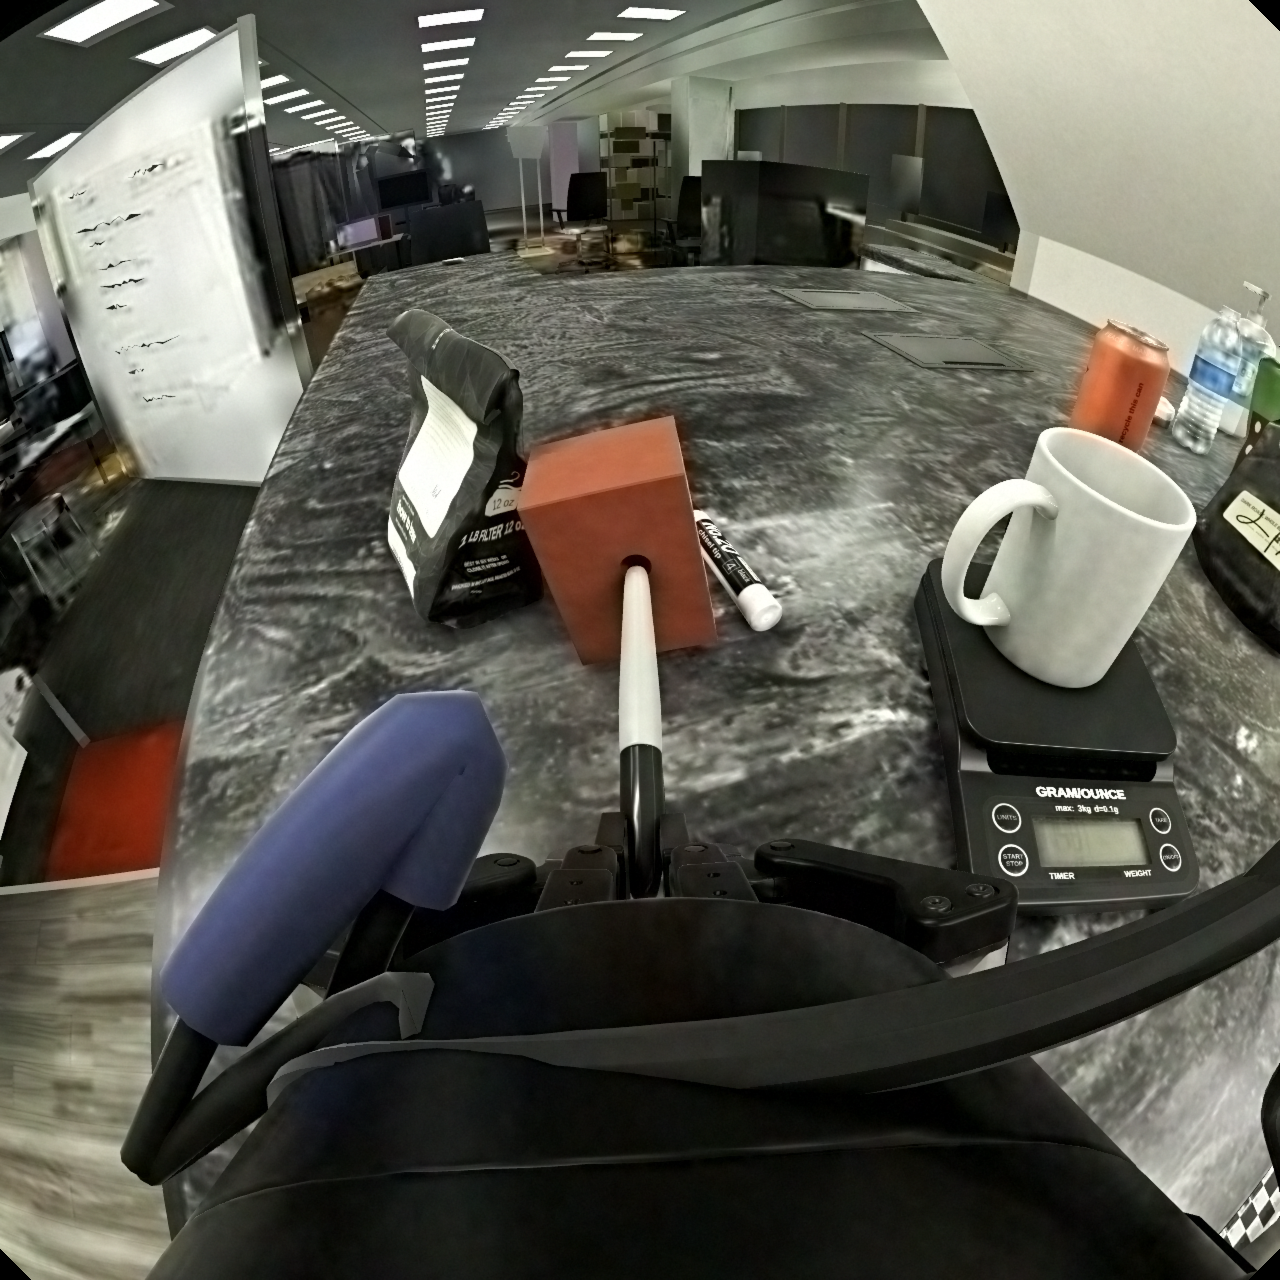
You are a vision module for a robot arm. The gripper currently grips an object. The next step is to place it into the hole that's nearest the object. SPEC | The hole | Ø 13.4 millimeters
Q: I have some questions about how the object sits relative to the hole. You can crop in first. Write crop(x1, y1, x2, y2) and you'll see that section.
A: crop(600, 530, 740, 670)
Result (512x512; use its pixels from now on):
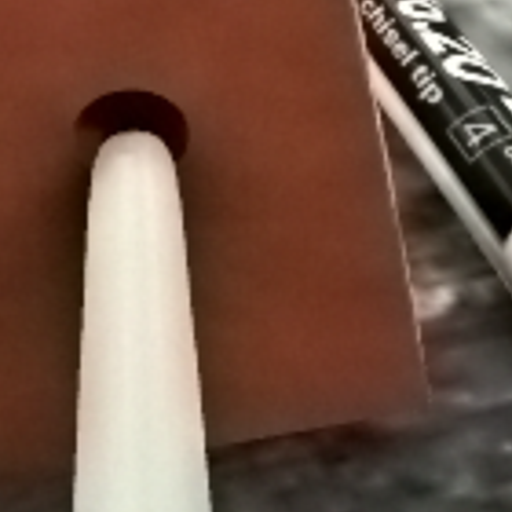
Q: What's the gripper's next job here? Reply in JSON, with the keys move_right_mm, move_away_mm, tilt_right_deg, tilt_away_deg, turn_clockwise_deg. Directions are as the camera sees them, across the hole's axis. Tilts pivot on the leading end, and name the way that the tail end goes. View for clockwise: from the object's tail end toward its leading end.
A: {"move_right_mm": -0.2, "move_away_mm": -0.3, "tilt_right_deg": 1, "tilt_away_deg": -4, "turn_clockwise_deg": 0}
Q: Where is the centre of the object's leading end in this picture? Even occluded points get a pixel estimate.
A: [133, 147]
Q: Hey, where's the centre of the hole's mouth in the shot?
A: [130, 136]
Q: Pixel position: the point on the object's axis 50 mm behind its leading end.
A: [141, 490]
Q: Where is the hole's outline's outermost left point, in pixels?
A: [71, 139]
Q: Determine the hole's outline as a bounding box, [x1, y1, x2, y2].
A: [72, 89, 188, 181]
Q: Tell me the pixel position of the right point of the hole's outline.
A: [189, 134]
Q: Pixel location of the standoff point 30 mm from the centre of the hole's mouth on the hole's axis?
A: [138, 314]
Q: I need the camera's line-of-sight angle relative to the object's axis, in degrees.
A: 42°
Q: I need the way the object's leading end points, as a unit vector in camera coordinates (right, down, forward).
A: [-0.02, -0.75, 0.66]
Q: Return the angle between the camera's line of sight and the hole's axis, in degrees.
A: 38°
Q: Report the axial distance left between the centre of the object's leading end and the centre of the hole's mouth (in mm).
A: 1.7 mm
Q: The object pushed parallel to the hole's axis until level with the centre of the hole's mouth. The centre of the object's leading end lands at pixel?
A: [132, 138]
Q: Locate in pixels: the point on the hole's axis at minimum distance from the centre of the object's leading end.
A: [131, 145]
